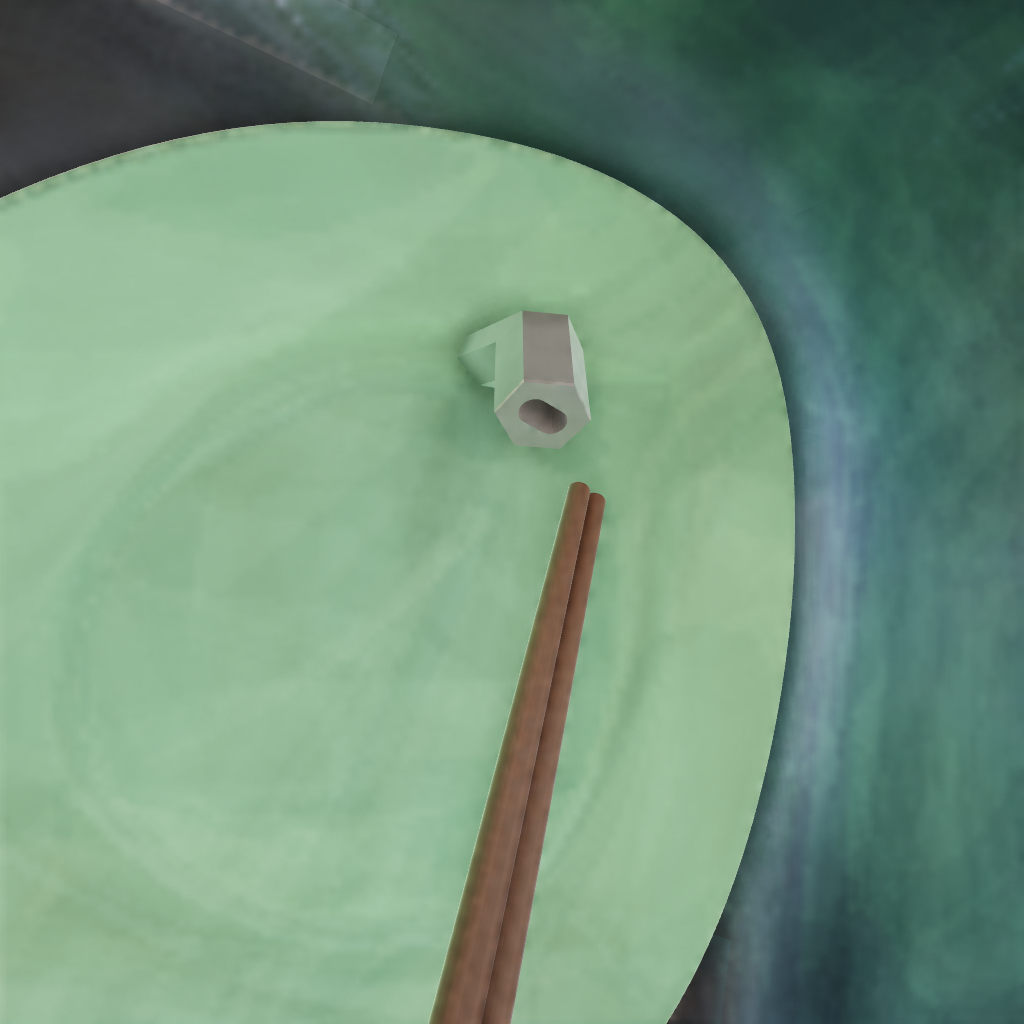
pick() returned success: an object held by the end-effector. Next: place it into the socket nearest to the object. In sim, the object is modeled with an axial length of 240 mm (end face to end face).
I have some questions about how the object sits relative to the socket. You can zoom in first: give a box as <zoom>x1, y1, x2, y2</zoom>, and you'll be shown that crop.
<zoom>430, 340, 760, 670</zoom>
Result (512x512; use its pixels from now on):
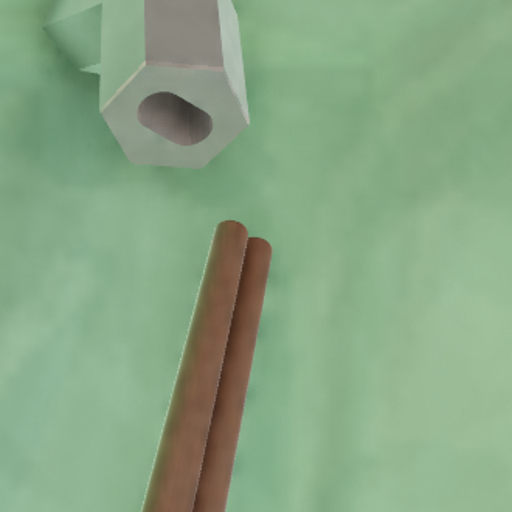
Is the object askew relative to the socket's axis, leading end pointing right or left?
right
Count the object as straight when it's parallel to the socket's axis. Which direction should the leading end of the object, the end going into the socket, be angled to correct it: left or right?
left
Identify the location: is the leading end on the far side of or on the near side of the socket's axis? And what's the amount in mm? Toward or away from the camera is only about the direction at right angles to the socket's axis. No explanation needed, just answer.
5.6 mm to the far side
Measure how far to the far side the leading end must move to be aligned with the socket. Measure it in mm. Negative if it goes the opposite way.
-5.6
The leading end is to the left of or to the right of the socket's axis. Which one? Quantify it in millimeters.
7.3 mm right
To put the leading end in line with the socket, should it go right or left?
left
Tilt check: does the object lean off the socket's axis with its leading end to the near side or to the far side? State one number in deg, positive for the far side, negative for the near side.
-1
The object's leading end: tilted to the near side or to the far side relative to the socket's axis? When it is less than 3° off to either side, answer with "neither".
neither
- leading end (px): [244, 237]
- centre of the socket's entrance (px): [175, 119]
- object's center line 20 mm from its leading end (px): [213, 377]
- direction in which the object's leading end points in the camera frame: [0.23, -0.76, 0.60]
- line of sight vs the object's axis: 50°
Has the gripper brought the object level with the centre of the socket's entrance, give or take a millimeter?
no
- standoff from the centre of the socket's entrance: 15.5 mm
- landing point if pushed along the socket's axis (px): [235, 147]
